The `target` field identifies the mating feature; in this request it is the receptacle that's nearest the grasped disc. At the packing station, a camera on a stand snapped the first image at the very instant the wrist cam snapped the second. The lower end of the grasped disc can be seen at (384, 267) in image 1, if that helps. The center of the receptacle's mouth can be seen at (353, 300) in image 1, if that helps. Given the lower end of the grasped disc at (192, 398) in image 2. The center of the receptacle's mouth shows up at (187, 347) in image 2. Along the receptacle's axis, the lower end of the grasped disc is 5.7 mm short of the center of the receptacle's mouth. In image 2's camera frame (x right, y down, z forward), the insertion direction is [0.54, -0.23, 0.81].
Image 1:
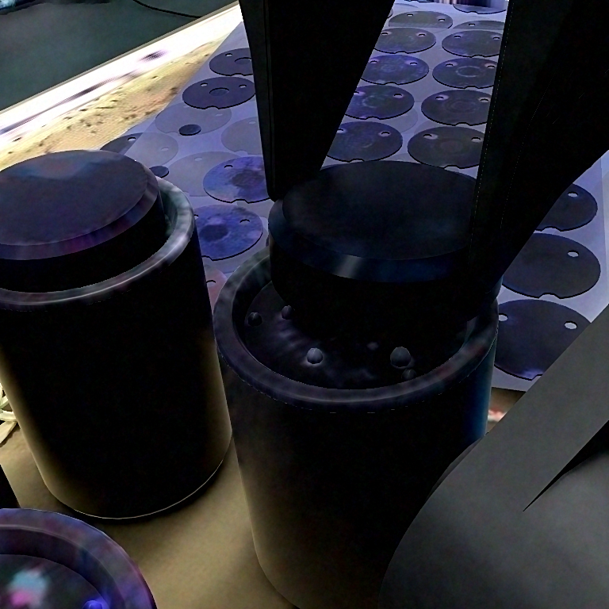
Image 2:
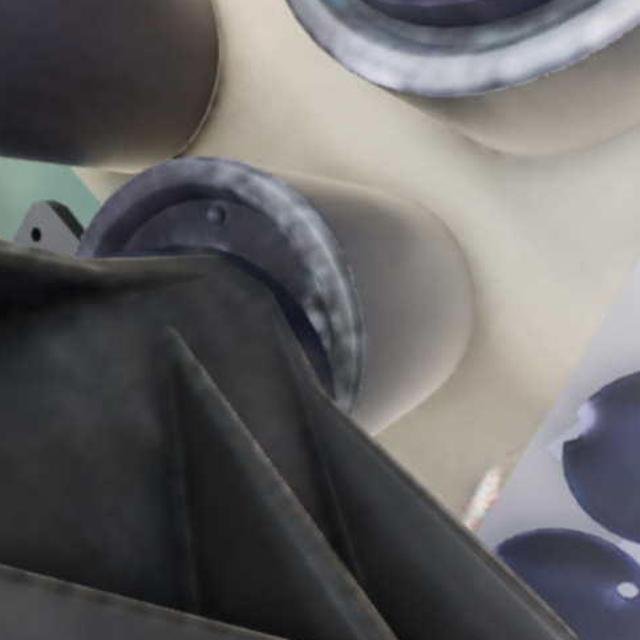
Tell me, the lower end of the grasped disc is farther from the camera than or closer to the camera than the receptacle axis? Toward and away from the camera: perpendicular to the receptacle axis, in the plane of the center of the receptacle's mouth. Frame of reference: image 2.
Closer
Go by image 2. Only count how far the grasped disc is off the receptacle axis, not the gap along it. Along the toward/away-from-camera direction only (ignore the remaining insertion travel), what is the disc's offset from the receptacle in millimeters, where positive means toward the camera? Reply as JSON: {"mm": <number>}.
{"mm": 1.7}
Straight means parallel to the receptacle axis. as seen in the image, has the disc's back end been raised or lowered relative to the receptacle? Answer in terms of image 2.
it's been lowered.
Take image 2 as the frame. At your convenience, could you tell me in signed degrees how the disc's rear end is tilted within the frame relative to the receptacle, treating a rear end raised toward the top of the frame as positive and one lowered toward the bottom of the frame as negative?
-5°
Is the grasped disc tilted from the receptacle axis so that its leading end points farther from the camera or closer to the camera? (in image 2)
Farther
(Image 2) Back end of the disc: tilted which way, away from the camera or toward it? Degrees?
Toward the camera, 3°
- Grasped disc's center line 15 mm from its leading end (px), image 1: (387, 215)
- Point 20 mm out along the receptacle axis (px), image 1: (350, 235)
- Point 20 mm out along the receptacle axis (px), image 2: (124, 361)
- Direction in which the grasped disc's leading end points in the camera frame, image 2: [0.48, -0.30, 0.82]
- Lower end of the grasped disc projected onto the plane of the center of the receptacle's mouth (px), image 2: (208, 393)
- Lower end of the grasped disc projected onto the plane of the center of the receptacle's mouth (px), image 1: (385, 284)
